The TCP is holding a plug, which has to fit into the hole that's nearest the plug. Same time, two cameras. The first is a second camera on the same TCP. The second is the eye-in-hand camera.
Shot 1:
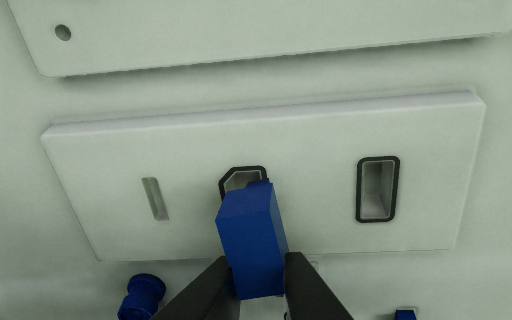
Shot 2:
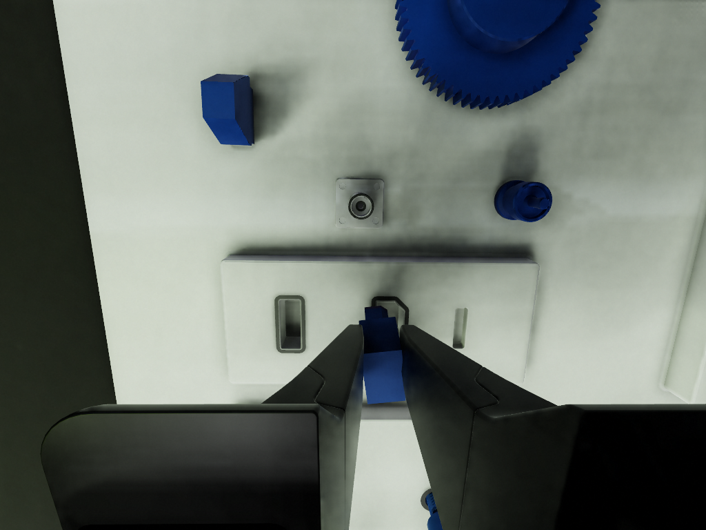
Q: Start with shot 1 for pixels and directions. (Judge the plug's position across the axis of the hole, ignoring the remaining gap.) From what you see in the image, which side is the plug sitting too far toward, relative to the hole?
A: The right
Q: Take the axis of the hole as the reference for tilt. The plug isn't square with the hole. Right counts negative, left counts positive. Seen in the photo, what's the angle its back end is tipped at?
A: 2.7°
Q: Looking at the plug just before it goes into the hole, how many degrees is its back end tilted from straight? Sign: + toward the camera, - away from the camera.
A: +14.6°
